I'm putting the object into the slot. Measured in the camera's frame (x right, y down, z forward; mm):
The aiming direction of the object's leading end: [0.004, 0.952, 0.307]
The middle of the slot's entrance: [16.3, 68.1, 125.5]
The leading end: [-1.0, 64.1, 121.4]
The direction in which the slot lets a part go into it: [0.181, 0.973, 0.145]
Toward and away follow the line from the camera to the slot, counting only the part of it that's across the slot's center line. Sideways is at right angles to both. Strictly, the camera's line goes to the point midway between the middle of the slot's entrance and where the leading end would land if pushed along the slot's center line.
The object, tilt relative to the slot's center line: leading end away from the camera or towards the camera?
away
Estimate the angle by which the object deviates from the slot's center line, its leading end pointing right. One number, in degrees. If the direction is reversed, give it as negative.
-9
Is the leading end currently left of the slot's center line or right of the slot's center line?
left
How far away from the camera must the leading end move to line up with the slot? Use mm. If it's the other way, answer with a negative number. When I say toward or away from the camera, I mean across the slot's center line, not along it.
2.3
